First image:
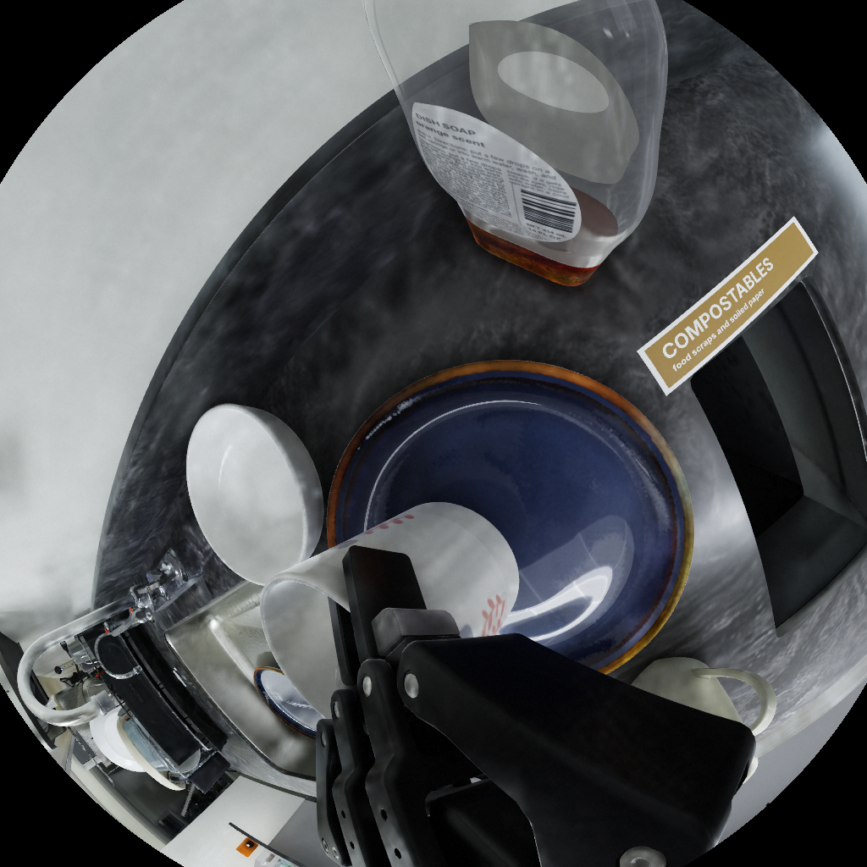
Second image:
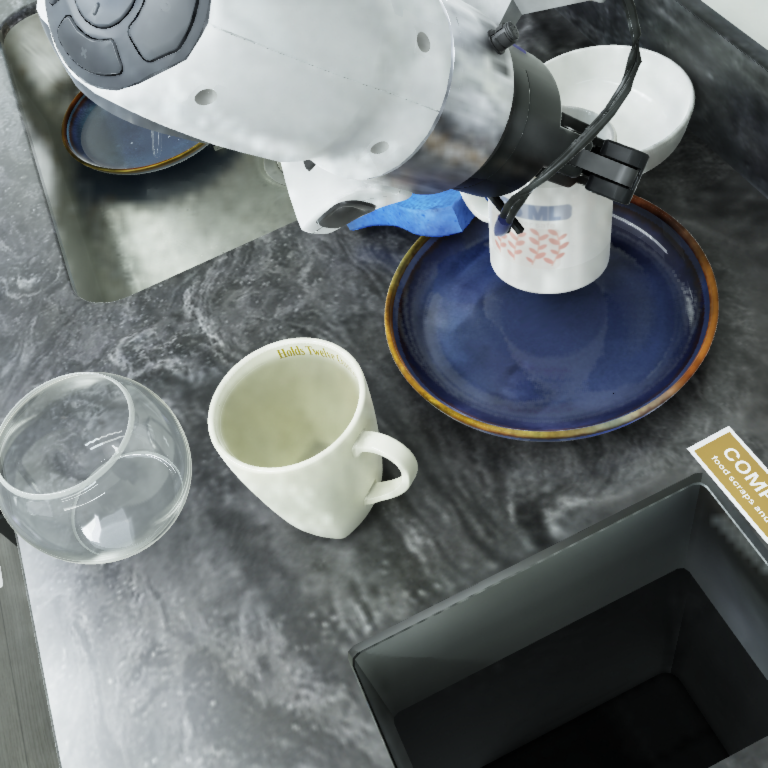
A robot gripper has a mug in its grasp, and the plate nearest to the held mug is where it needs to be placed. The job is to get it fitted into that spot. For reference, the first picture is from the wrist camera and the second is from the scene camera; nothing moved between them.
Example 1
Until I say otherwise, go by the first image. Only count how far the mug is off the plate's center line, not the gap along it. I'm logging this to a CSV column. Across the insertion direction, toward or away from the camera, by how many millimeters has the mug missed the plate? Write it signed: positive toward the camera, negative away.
-8
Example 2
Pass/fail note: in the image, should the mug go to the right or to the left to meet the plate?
To the right
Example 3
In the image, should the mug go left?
No
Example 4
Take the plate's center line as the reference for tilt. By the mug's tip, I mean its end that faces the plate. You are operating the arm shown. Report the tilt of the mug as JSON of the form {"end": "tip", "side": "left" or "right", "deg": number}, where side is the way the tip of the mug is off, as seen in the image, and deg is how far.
{"end": "tip", "side": "right", "deg": 10}
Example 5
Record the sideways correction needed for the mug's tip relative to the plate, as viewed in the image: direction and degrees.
Left, 10°
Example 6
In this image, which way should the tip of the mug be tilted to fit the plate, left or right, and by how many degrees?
Left, 10 degrees
